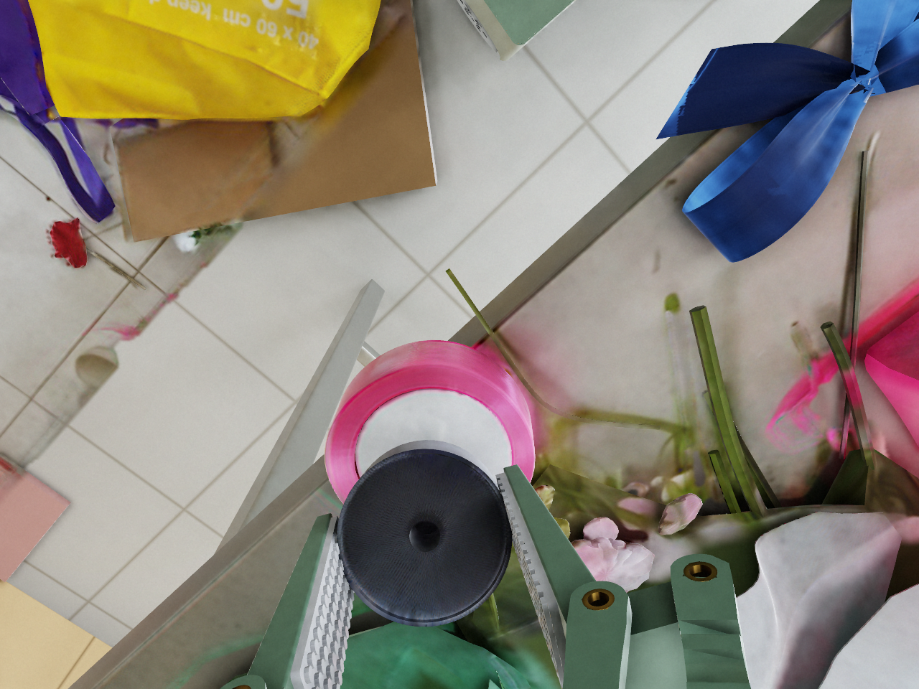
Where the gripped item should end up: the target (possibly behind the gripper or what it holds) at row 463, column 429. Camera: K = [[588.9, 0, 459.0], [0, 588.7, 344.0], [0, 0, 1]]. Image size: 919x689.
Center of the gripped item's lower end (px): (427, 517)
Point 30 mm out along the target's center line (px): (424, 514)
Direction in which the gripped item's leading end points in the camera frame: [-0.02, 0.05, 1.00]
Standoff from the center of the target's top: 31.4 mm
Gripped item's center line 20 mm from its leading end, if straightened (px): (423, 561)
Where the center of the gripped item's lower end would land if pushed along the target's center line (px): (431, 464)
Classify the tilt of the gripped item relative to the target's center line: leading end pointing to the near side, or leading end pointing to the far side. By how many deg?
Far side, 25°
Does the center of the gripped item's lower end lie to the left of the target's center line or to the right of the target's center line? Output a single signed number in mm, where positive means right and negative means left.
1.0
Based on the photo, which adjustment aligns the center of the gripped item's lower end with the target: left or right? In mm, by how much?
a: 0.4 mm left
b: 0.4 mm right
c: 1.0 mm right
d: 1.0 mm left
d
